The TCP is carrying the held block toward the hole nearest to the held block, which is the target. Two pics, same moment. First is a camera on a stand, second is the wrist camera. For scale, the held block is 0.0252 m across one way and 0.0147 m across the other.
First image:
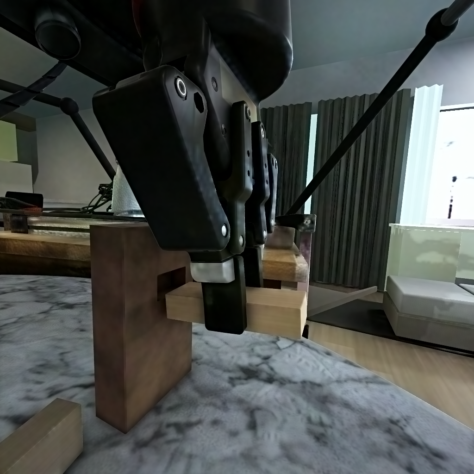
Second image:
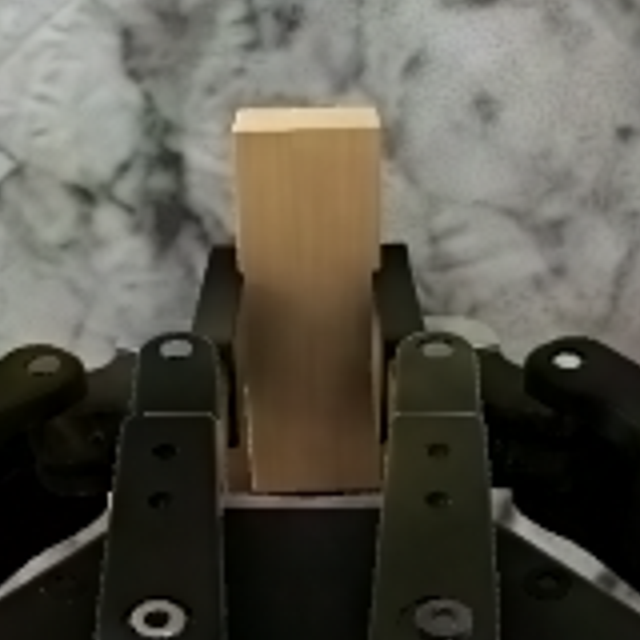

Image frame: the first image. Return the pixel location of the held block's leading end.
(178, 298)

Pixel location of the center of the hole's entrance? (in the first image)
(172, 282)

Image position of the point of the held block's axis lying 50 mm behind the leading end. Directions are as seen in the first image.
(255, 307)

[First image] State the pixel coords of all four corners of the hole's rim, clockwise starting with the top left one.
(157, 275), (185, 266), (185, 288), (157, 301)

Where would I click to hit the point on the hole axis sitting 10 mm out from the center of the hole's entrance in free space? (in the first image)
(185, 285)

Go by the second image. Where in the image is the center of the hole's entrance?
(312, 517)

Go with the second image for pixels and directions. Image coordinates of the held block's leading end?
(315, 471)

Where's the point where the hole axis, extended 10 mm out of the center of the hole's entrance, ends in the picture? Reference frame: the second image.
(313, 476)

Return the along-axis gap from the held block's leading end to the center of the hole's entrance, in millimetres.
5.5 mm

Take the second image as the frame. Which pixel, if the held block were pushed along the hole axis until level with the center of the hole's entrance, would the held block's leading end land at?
(314, 492)

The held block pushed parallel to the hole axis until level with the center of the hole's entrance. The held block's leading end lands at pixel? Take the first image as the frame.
(171, 296)

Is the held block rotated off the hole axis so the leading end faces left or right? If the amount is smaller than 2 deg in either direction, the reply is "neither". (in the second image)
right

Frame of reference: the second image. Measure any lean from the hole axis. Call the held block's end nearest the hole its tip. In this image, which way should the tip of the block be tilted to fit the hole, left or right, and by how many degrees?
Left, 3 degrees

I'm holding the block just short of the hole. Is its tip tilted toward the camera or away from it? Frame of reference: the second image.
Away from the camera.

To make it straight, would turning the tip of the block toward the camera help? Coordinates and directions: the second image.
Yes

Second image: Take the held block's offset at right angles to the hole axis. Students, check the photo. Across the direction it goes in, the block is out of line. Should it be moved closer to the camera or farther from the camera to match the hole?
Closer

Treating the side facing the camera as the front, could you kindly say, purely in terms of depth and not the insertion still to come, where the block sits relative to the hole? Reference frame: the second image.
Behind it

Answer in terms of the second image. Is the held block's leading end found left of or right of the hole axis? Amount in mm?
right, 0.3 mm

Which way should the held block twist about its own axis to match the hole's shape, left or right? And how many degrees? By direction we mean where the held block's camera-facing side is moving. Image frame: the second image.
left, 1 deg

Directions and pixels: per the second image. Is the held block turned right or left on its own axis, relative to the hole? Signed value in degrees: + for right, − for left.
1
